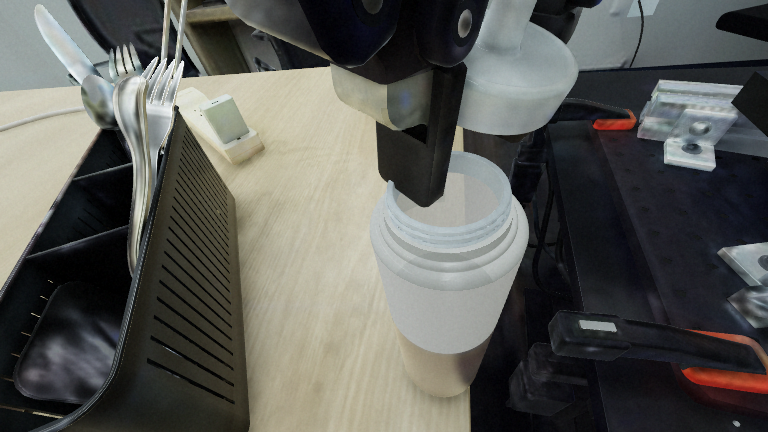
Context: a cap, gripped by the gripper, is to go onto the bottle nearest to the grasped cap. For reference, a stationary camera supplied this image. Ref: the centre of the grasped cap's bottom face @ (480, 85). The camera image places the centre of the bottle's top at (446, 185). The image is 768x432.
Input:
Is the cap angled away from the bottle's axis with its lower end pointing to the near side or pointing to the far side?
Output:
Far side
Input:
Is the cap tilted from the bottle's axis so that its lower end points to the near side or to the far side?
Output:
Far side
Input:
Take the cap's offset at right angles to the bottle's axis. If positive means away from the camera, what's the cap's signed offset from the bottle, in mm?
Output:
+19.2 mm
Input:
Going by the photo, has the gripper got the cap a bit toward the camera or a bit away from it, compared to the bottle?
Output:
A bit away from the camera, 19.2 mm.
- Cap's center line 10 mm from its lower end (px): (496, 46)
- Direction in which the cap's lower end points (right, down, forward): [-0.10, 0.55, 0.83]
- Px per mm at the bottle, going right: 3.7
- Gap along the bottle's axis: 19.2 mm
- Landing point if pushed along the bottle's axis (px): (473, 146)
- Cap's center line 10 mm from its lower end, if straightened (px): (484, 43)
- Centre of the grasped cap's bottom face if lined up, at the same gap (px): (448, 122)
